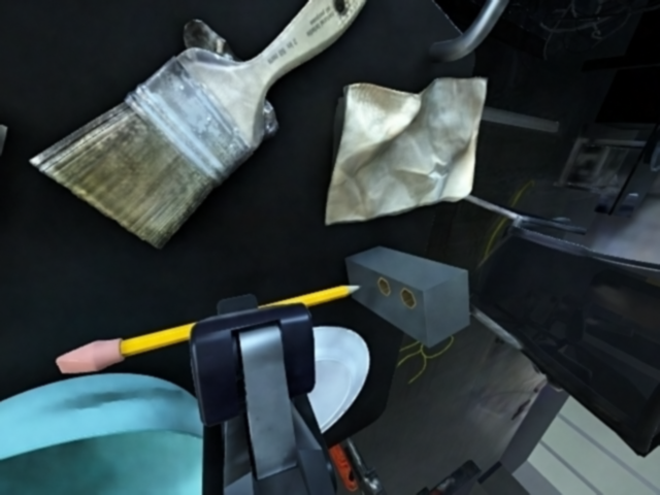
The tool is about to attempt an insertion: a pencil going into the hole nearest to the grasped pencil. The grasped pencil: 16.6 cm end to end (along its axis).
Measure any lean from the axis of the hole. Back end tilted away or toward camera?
toward
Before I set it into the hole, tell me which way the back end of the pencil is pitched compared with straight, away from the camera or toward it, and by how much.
Toward the camera by 6°
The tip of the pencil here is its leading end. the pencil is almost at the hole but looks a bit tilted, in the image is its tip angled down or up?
its tip is angled down.
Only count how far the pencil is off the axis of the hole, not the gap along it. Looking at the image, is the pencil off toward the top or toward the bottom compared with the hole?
It's off toward the top of the image.
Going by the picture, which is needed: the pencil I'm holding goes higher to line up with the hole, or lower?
lower
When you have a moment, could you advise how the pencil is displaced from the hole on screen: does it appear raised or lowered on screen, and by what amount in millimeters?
Raised, 6.6 mm
